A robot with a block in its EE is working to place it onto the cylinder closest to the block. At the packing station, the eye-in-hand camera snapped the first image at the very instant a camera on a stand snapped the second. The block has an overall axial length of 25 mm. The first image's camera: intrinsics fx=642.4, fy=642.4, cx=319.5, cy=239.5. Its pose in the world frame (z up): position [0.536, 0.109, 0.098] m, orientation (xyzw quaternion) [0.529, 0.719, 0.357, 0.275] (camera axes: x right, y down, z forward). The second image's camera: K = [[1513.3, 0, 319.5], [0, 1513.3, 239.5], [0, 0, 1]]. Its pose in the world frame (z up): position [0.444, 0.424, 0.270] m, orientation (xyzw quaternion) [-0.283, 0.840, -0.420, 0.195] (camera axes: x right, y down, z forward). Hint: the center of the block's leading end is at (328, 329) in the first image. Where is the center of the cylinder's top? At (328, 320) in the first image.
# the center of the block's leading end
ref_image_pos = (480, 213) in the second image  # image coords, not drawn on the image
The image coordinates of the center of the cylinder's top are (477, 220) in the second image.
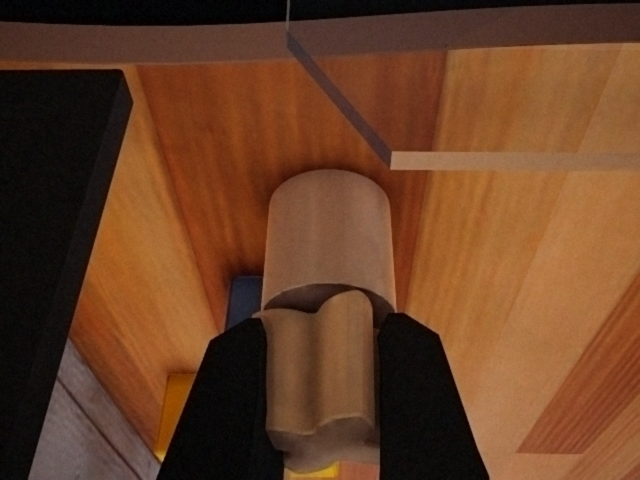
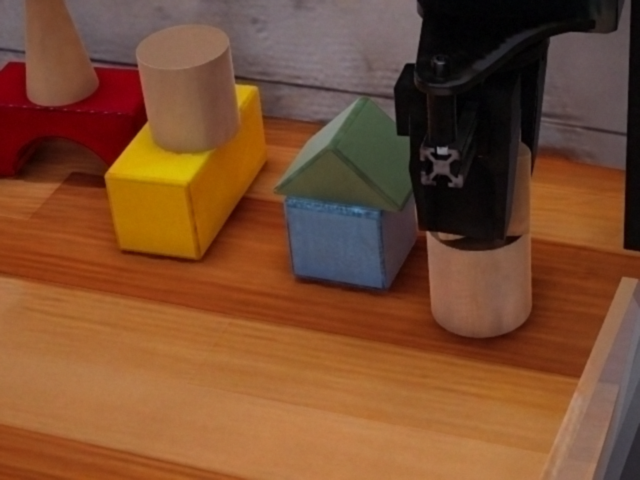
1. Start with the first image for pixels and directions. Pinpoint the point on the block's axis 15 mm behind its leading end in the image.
(326, 396)
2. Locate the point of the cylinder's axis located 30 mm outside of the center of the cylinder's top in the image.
(326, 463)
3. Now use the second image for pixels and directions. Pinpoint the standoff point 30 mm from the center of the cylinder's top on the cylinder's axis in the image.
(474, 127)
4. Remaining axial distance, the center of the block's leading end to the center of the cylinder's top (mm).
2.5 mm
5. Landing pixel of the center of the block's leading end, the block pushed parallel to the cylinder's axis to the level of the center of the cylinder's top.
(480, 220)
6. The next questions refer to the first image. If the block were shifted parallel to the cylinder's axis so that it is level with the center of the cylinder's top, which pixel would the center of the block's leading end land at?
(328, 318)
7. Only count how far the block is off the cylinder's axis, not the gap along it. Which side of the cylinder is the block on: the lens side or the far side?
the lens side
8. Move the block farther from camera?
Yes
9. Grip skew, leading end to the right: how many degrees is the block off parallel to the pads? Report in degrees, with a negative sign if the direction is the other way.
0
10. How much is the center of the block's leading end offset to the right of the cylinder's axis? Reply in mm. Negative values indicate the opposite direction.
0.0
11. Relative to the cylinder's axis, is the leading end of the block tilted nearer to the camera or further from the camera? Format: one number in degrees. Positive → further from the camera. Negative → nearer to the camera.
1
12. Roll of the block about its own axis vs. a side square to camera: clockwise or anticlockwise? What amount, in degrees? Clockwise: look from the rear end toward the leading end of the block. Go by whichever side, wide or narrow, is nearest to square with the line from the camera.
25° anticlockwise
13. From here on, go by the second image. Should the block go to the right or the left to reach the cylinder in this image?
The left
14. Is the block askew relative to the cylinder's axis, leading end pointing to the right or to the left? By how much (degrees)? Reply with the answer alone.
1° left
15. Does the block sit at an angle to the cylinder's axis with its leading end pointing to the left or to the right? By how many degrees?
1° left
